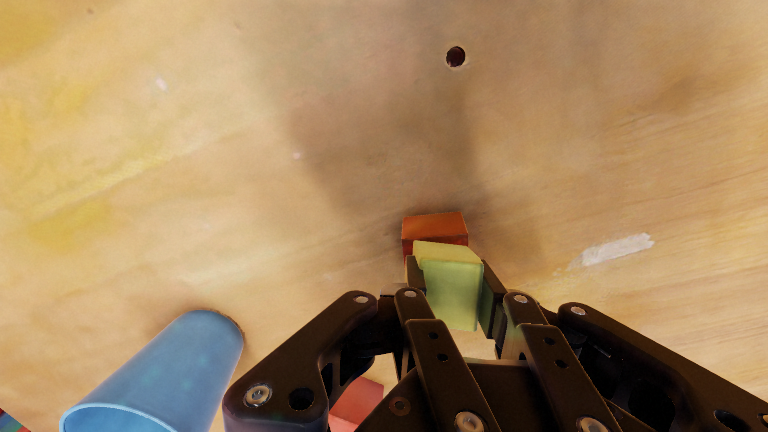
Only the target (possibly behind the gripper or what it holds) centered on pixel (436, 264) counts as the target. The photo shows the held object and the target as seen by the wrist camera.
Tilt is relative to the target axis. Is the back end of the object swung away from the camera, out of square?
No
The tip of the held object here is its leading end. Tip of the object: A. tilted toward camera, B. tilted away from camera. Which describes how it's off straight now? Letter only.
B
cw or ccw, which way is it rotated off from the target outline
cw
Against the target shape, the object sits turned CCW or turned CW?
CW
